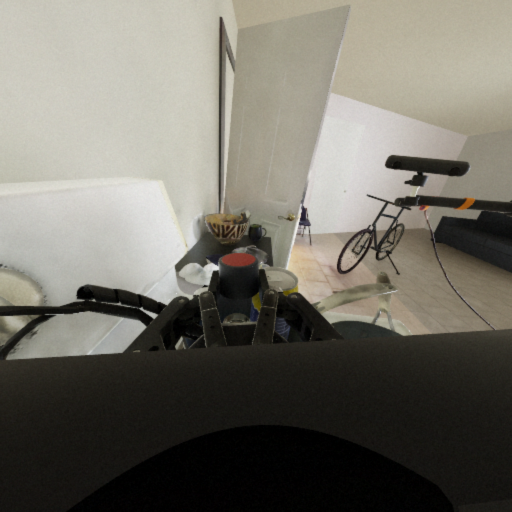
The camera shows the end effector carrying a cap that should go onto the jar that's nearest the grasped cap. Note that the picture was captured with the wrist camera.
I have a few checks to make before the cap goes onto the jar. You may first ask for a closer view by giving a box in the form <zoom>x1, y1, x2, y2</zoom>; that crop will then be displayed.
<zoom>180, 220, 320, 360</zoom>
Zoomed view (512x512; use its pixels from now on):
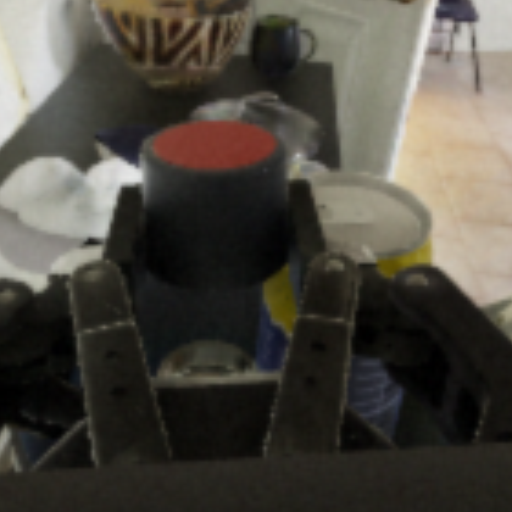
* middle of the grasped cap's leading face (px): (217, 248)
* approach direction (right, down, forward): [-0.09, 0.90, 0.42]
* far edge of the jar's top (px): (211, 340)
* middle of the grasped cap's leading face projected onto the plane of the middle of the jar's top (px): (209, 372)
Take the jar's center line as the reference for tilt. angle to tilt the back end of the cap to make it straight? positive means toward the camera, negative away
+3.5°
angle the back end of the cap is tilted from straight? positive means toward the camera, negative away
-3.5°
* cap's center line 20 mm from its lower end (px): (215, 187)
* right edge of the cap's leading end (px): (291, 247)
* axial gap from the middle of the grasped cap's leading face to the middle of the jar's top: 48.5 mm
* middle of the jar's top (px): (209, 376)
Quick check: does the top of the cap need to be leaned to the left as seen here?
No.
